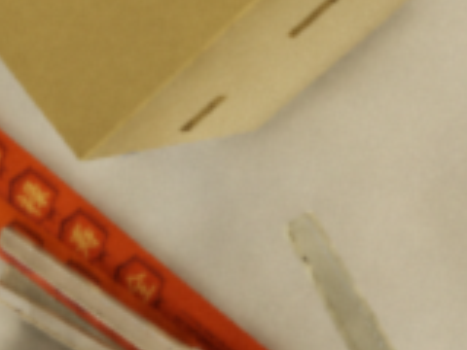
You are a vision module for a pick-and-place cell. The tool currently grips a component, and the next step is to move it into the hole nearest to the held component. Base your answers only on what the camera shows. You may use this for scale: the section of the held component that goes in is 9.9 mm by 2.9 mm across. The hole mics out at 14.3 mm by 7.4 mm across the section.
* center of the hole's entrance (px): [203, 113]
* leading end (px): [295, 218]
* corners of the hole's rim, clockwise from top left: [176, 132], [218, 95], [229, 95], [188, 131]
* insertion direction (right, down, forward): [-0.61, -0.79, 0.01]
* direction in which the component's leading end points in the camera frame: [-0.50, -0.87, 0.01]
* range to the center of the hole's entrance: 15.9 cm
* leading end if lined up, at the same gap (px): [288, 223]
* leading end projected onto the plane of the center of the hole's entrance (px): [212, 111]
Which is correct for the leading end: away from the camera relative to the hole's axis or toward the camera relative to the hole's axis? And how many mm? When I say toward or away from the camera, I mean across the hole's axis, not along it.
Can't tell exactly from this view: probably between 0.0 mm and 14.0 mm away. A closer look or another angle would help.
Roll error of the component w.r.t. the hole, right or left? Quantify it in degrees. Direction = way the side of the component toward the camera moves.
Can't tell exactly from this view: somewhere between 14° left and 22° right. A closer look or another angle would help.
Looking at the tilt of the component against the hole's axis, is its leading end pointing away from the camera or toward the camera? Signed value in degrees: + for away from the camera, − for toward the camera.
0
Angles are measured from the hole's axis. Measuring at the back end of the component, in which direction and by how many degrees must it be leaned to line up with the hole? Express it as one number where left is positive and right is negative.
-8°
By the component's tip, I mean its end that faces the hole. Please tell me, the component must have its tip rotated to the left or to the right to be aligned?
To the left.
